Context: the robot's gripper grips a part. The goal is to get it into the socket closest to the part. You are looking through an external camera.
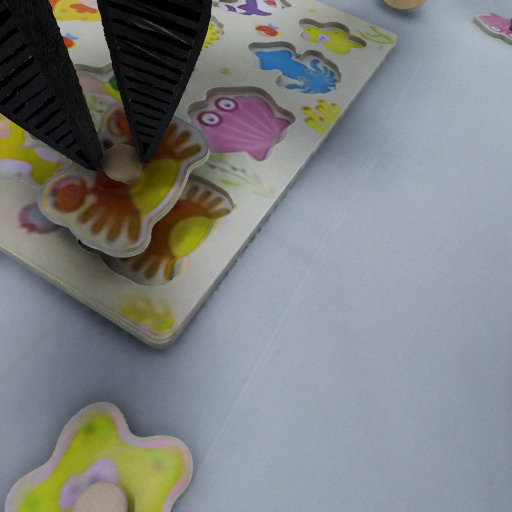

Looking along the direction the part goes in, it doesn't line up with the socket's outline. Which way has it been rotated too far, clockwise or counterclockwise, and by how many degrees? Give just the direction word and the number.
counterclockwise 4.2
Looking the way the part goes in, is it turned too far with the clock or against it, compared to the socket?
Against it
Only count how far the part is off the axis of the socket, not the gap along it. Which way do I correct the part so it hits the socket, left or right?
right
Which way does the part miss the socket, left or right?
left
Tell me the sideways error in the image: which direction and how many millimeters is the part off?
Left, 10 mm
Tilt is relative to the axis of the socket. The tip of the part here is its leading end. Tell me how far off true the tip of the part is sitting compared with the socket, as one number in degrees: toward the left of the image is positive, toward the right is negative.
-10.2°
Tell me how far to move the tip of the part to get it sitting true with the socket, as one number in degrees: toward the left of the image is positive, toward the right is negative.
10.2°
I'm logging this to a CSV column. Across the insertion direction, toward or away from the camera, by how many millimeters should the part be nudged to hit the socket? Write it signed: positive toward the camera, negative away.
5
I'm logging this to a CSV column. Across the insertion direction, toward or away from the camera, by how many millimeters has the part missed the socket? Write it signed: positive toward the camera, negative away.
-5
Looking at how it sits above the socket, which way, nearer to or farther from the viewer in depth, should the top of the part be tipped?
Away from the viewer
